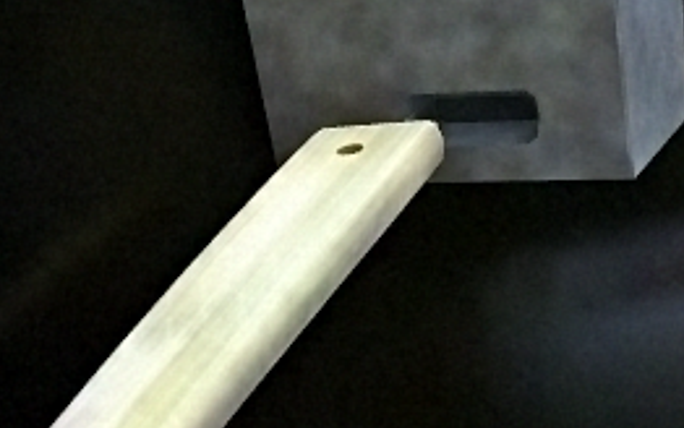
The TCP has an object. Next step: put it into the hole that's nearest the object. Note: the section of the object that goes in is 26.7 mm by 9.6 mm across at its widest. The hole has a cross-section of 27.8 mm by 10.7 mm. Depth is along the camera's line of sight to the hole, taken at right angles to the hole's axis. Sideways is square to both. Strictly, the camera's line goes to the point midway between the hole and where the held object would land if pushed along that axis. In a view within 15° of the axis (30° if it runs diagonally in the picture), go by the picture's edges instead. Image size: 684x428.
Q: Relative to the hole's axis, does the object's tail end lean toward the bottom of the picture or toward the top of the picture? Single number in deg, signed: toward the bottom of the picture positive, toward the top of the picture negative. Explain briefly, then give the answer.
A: Leading end at (381, 142)
50 mm back along its center line: (269, 276)
If it were straight, that would be at (248, 246)
The difference has a component of 36.5 px toward the bottom of the picture
At about 6.03 px/mm, that's 36.5 / 6.03 = 6.1 mm
Its tail end leans asin(6.1 / 50) = 7° that way, so its leading end points toward the top of the picture
Answer: 7

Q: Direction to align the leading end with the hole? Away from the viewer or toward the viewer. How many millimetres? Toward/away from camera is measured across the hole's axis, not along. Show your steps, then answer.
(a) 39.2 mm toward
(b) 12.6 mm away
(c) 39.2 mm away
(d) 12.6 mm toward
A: Leading end at (381, 142), hole at (469, 119)
Gap along the axis ≈ 8.8 mm
Pushed straight in, it lands at (401, 126)
Its miss has a component of 57.8 px away from the viewer
Scale that way ≈ 4.6 px/mm
Offset = 57.8 / 4.6 = 12.6 mm
Answer: d

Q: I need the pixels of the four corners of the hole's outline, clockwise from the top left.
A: (398, 95), (535, 87), (542, 144), (407, 148)

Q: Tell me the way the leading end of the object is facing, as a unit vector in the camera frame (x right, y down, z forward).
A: [0.46, -0.57, 0.68]

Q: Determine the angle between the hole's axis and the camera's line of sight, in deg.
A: 30°
